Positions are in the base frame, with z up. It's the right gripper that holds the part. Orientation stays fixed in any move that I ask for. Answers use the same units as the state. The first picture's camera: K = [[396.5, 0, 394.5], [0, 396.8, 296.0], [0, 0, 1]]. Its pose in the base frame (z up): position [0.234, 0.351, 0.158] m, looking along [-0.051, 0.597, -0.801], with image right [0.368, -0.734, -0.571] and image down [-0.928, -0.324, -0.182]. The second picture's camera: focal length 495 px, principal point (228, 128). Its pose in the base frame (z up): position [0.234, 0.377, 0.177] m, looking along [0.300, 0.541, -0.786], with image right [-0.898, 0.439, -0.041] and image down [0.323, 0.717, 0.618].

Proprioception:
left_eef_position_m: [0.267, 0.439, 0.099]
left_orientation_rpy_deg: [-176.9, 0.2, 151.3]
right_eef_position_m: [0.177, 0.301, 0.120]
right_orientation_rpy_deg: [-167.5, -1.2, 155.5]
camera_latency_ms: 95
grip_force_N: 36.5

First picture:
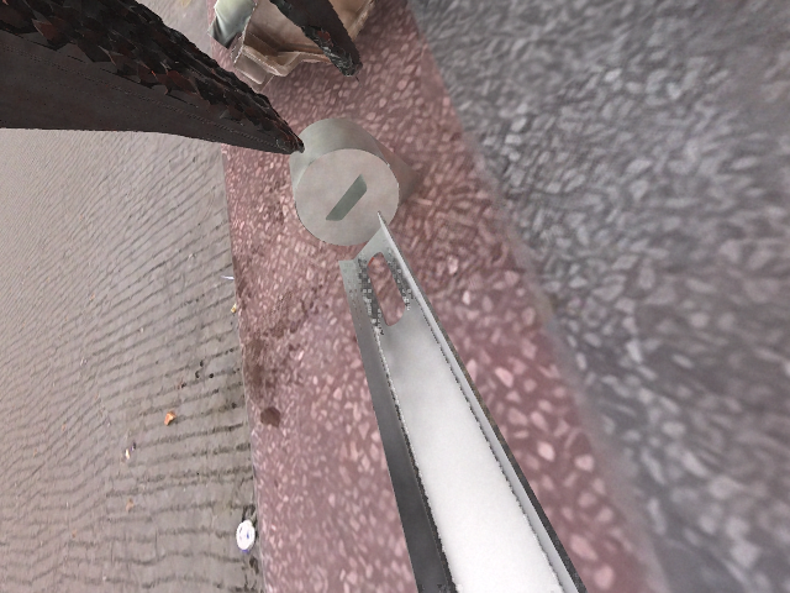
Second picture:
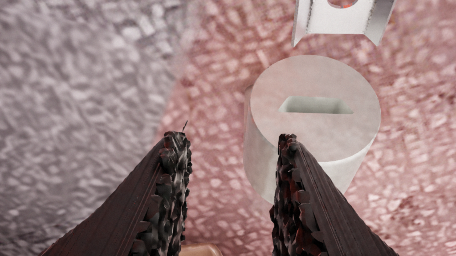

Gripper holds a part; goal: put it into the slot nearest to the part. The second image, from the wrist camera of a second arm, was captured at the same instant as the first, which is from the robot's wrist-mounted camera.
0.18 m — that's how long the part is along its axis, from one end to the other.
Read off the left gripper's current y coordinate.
0.439
